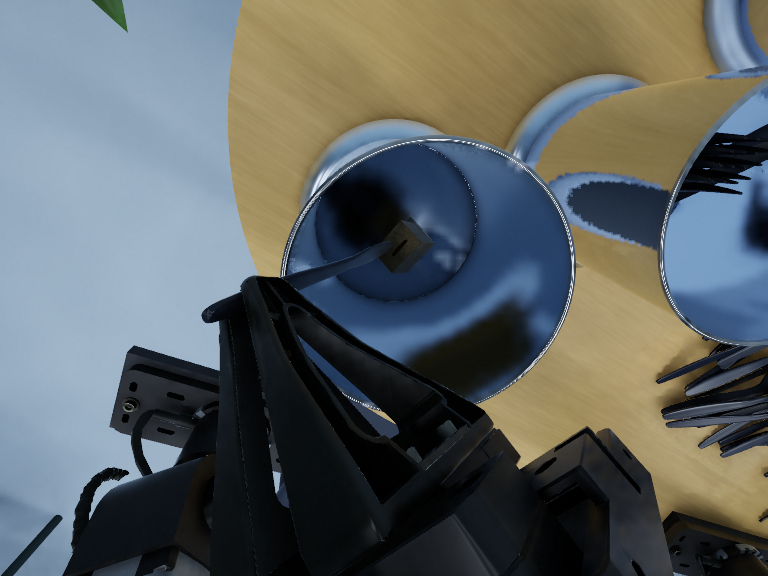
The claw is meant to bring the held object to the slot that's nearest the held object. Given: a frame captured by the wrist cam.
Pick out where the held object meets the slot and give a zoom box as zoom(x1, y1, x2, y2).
zoom(330, 190, 430, 290)
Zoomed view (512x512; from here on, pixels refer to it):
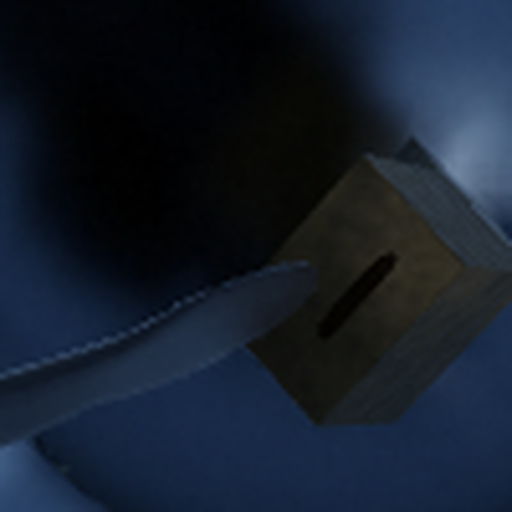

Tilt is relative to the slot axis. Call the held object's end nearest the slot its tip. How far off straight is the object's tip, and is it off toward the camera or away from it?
8.1°, away from the camera

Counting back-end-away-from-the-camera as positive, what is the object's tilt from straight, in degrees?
-8.1 degrees

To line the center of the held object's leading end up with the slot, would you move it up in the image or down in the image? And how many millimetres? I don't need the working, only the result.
Up, 0.4 mm

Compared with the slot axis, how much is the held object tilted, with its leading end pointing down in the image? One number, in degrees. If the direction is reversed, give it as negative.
-7.7

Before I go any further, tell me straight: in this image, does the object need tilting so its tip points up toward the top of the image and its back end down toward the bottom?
No

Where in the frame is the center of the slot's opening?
(355,295)

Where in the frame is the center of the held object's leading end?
(303,294)

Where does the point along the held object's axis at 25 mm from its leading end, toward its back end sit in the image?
(231,320)

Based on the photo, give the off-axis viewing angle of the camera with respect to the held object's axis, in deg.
19.5 degrees

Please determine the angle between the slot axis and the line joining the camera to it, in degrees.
24.6 degrees

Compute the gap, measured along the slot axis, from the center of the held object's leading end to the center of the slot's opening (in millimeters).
11.6 mm

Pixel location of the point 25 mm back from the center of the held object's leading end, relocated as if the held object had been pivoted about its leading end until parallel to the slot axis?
(203,287)

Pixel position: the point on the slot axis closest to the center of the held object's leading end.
(315,292)

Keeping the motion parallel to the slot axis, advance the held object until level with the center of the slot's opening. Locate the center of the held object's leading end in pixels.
(344,297)
